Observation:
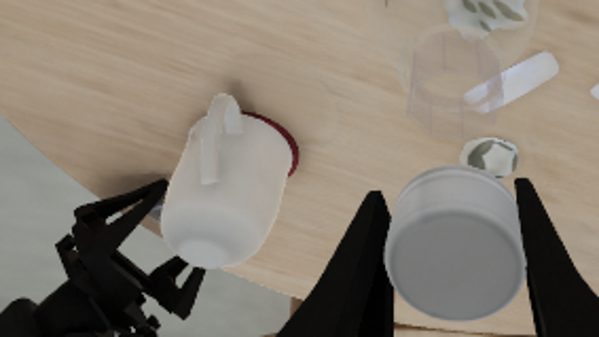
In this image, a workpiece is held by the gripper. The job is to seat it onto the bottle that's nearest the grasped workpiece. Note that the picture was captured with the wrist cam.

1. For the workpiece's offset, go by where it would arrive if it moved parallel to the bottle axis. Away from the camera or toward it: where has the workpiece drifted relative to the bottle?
Away from it

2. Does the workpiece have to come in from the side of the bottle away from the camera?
Yes

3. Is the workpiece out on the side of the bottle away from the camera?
Yes

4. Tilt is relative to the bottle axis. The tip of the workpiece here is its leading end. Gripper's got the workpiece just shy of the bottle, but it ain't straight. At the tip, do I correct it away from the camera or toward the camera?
Toward

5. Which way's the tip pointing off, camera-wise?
Away from the camera.
